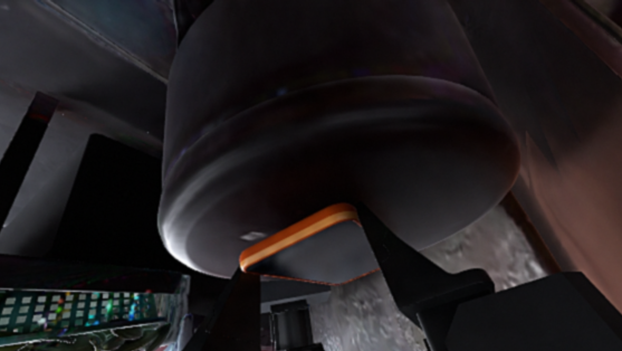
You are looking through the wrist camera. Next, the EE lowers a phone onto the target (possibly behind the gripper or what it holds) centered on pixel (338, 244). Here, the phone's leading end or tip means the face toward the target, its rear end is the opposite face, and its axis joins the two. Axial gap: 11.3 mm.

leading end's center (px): [337, 250]
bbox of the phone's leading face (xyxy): [232, 195, 397, 275]
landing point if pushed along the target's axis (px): [335, 238]
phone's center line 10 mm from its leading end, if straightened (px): [340, 262]
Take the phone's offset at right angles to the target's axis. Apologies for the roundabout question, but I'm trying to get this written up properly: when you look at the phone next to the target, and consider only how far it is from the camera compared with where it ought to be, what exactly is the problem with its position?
It's too close to the camera
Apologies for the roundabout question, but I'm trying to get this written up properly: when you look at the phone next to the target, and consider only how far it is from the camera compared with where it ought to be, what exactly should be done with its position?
Move it farther from the camera
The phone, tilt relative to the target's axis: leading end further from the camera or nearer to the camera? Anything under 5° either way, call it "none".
none
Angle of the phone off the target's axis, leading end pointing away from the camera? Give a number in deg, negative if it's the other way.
1
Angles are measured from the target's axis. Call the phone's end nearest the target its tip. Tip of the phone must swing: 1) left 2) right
2
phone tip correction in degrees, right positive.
7
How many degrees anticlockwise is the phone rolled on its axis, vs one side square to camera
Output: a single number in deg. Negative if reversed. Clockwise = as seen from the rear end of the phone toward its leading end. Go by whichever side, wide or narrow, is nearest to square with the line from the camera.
17
